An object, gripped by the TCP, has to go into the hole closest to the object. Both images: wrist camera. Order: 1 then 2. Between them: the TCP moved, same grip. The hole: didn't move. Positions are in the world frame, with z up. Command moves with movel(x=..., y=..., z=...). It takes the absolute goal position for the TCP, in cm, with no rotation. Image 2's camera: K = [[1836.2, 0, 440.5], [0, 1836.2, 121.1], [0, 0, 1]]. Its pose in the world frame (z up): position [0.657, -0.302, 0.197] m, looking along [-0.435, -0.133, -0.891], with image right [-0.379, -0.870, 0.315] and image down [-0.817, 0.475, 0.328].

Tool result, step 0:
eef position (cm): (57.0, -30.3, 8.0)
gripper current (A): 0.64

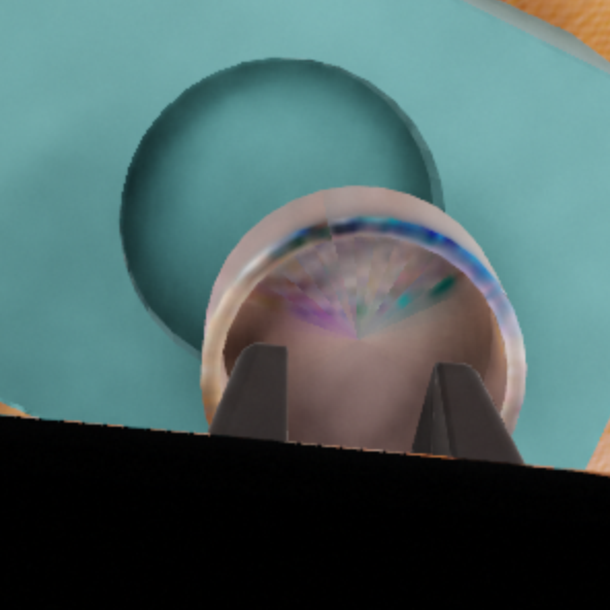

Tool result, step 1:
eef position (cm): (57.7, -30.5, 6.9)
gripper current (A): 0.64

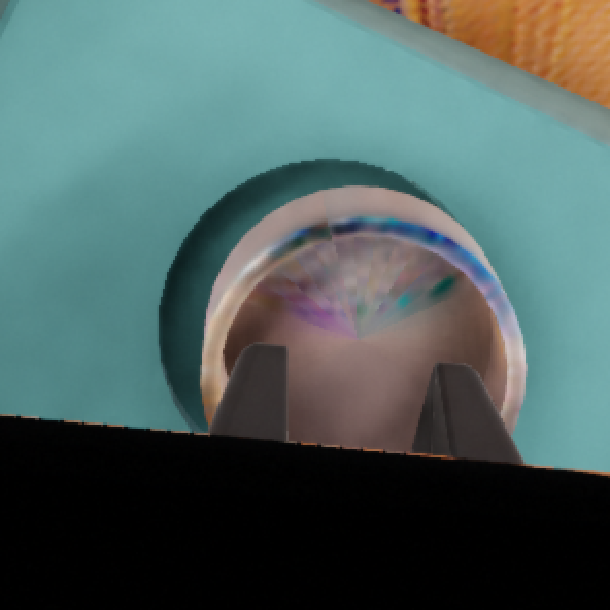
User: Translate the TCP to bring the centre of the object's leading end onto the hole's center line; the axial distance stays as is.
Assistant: movel(x=57.7, y=-30.3, z=6.9)
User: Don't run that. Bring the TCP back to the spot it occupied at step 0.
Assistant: movel(x=57.0, y=-30.3, z=8.0)
